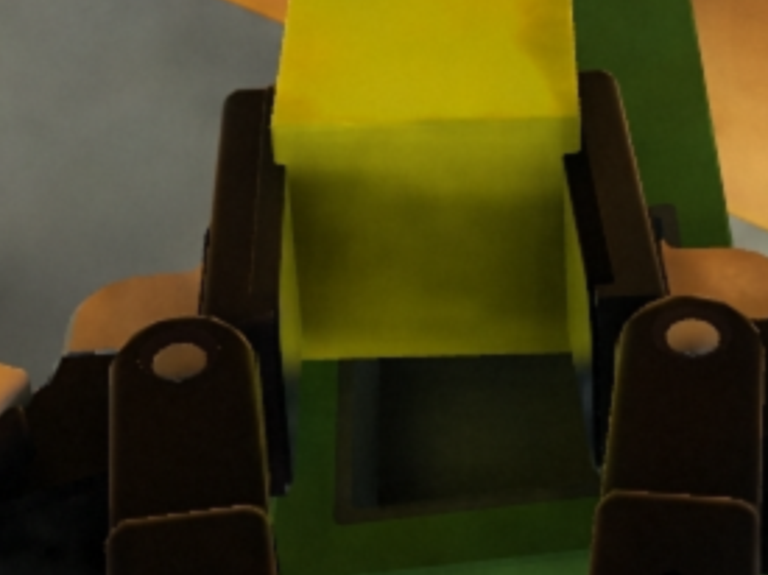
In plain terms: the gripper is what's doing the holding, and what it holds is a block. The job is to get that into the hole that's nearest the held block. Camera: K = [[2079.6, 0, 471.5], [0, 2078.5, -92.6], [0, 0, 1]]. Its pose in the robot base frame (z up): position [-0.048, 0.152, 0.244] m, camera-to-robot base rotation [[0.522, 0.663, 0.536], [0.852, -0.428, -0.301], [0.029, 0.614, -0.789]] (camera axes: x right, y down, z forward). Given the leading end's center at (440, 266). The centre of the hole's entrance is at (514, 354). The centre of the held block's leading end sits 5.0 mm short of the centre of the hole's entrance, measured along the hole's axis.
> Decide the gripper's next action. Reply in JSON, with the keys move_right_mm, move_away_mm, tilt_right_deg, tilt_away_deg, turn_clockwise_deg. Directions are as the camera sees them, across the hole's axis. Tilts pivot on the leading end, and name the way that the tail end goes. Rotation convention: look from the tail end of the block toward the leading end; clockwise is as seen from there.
{"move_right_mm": 5.6, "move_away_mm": -9.8, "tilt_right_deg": -8, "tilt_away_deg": -7, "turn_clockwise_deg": -1}
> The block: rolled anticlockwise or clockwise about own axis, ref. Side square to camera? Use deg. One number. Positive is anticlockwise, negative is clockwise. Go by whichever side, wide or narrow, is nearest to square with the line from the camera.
-3
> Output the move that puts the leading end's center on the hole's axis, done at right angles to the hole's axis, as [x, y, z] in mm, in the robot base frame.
[2.7, 6.3, 8.9]
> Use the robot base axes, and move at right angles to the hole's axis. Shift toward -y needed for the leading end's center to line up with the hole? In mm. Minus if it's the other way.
-6.3
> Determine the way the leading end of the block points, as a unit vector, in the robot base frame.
[0.86, -0.49, 0.14]
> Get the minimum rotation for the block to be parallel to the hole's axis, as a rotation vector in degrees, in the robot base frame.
[3, 7, 7]
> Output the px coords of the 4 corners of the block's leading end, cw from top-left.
(313, 186), (572, 179), (583, 355), (294, 363)
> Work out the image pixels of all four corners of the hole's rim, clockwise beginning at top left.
(356, 253), (661, 215), (696, 470), (350, 510)
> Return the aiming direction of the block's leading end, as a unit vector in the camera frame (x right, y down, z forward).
[0.04, 0.87, 0.50]
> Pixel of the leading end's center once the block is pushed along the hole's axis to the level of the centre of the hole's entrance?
(448, 297)
